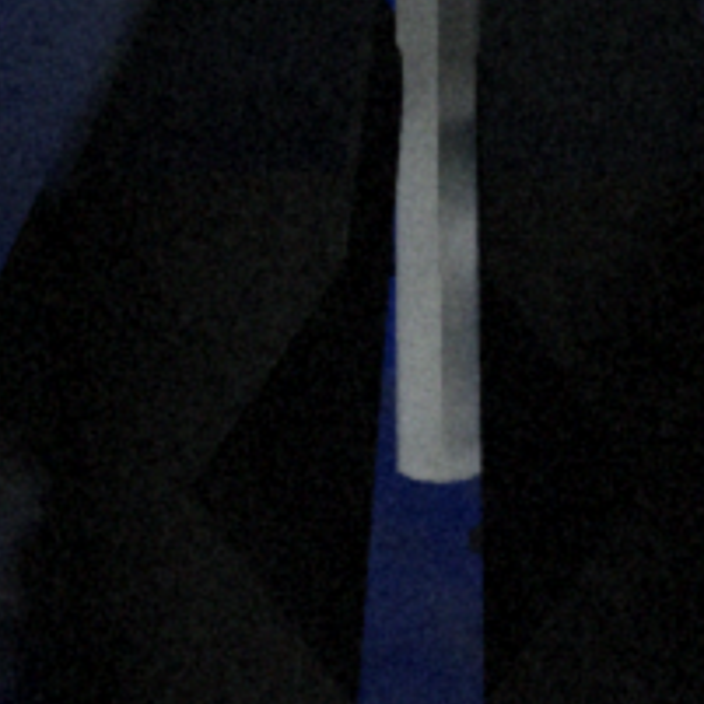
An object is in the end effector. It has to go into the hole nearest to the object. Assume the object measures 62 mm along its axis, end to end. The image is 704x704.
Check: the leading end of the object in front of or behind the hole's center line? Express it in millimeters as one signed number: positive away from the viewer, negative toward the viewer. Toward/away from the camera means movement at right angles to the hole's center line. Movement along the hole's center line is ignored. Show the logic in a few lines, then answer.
Leading end at (441,465), hole at (529,537)
Gap along the axis ≈ 6.4 mm
Pushed straight in, it lands at (445,577)
Its miss has a component of 36.5 px toward the viewer
Scale that way ≈ 8.14 px/mm
Offset = 36.5 / 8.14 = 4.5 mm
Final answer: -4.5

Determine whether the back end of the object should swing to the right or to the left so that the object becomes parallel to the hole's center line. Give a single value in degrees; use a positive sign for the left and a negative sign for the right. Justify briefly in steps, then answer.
Leading end at (441,465)
20 mm back along its center line: (438,105)
If it were straight, that would be at (429,110)
The difference has a component of 9.3 px to the right
At about 18.31 px/mm, that's 9.3 / 18.31 = 0.5 mm
Its back end leans asin(0.5 / 20) = 1° that way, so its leading end points to the left
Final answer: 1

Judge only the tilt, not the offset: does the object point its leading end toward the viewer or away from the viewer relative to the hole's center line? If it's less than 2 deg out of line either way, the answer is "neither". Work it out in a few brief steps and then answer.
If it were straight, the object would be seen about 67° from end-on
It's seen about 70° from end-on
Its back end leans 70 - 67 = 3° away from the viewer, so its leading end points toward the viewer
Final answer: toward

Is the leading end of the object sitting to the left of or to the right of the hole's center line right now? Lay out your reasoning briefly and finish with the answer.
Leading end at (441,465), hole at (529,537)
Gap along the axis ≈ 6.4 mm
Pushed straight in, it lands at (445,577)
Its miss has a component of 85.3 px to the left
Scale that way ≈ 17.72 px/mm
Offset = 85.3 / 17.72 = 4.8 mm
Final answer: left

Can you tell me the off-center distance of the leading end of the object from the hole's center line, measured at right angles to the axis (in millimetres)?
6.6
